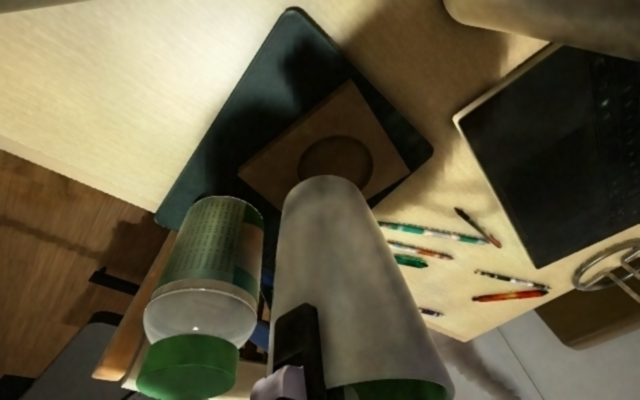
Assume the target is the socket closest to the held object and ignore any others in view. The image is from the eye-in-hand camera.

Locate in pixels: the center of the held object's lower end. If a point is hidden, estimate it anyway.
(323, 207)
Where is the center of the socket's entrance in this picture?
(335, 171)
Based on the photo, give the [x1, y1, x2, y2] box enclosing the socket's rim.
[296, 135, 373, 202]
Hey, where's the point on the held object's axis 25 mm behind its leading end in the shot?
(326, 225)
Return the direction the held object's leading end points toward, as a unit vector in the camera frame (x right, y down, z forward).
[-0.10, -0.60, 0.80]
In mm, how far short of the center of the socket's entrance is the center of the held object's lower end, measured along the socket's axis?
34.1 mm
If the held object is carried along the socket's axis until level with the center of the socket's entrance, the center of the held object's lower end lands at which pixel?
(319, 186)
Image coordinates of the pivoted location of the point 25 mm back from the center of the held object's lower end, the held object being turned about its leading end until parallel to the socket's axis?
(327, 226)
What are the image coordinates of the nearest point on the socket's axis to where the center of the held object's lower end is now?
(341, 192)
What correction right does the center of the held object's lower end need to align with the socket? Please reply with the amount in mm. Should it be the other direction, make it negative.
18.9
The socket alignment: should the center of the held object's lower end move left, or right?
Right
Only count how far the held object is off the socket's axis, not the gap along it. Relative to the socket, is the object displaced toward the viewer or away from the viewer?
Away from the viewer
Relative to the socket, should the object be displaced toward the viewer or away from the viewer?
Toward the viewer
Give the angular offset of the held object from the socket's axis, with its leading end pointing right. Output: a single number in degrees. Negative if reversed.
0
